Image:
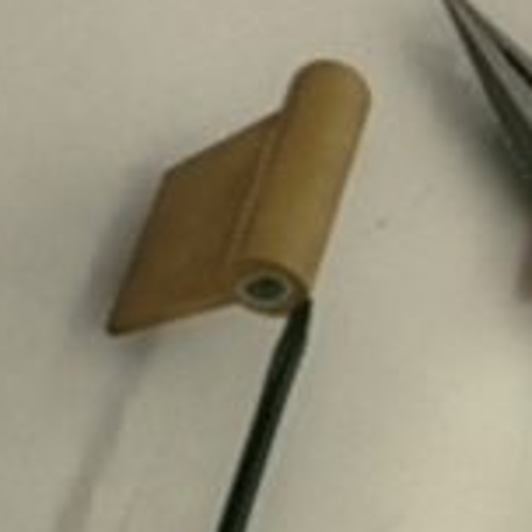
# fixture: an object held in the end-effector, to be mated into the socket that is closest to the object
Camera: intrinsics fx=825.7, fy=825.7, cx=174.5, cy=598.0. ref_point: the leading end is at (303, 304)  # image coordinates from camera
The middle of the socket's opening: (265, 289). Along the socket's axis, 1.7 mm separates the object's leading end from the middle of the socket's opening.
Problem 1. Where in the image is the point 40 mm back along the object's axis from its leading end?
(237, 509)

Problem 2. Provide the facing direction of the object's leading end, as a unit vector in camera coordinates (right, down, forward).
[0.31, -0.92, 0.24]

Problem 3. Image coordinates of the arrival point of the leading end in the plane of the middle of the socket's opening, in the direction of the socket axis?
(305, 296)

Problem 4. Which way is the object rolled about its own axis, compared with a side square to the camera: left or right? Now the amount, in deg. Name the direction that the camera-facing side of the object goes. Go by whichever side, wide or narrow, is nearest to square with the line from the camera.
Unclear from this view: somewhere between 26° right and 61° right. I'd look again from closer, or from another side.

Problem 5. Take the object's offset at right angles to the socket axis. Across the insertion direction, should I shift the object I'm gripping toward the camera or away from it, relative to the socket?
I should shift it away from the camera.
